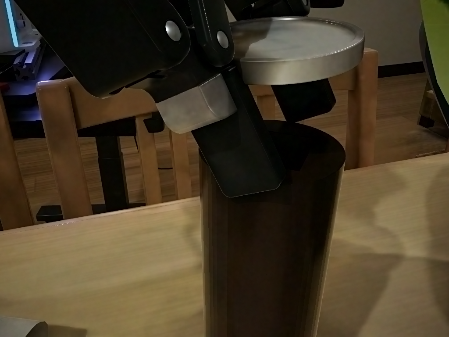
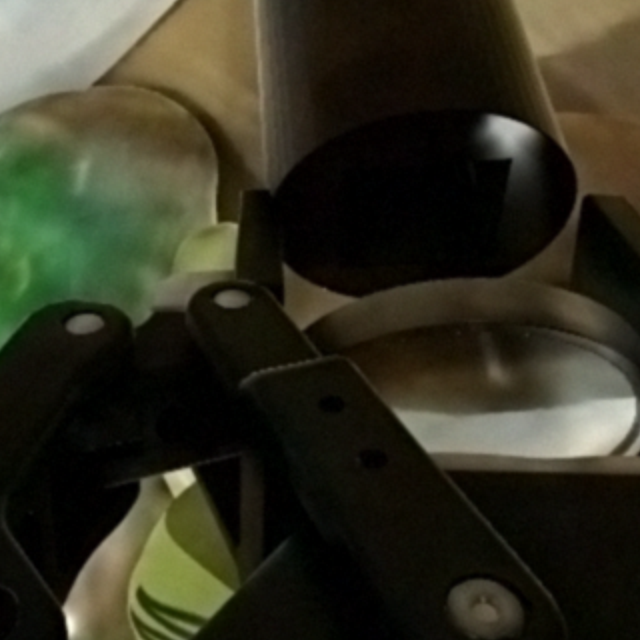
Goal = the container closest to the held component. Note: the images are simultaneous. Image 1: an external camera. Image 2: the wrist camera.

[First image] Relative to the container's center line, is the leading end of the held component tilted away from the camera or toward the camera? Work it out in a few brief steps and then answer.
Leading end at (274, 56)
10 mm back along its center line: (274, 25)
If it were straight, that would be at (276, 24)
The difference has a component of 0.3 px toward the camera
At about 0.54 px/mm, that's 0.3 / 0.54 = 0.6 mm
Its rear end leans asin(0.6 / 10) = 3° that way, so its leading end points away from the camera
So: away
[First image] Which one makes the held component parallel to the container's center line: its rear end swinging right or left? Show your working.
Leading end at (274, 56)
10 mm back along its center line: (274, 25)
If it were straight, that would be at (276, 24)
The difference has a component of 2.2 px left
At about 3.13 px/mm, that's 2.2 / 3.13 = 0.7 mm
Its rear end leans asin(0.7 / 10) = 4° that way, so its leading end points right
So: right
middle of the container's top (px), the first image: (271, 146)
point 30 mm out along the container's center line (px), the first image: (276, 66)
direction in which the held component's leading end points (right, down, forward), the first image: [0.07, 0.85, 0.52]
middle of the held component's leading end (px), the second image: (454, 389)
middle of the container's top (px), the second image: (421, 217)
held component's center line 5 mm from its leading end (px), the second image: (458, 419)
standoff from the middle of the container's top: 33.7 mm
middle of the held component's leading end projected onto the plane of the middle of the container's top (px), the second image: (419, 214)
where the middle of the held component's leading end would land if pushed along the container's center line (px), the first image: (268, 146)
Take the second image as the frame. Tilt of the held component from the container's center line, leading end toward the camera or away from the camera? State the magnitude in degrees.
away, 4 degrees
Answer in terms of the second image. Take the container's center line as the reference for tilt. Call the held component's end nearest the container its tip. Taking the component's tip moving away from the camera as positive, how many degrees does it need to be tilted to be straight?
-4°
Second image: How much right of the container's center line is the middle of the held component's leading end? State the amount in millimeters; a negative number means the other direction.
-0.2
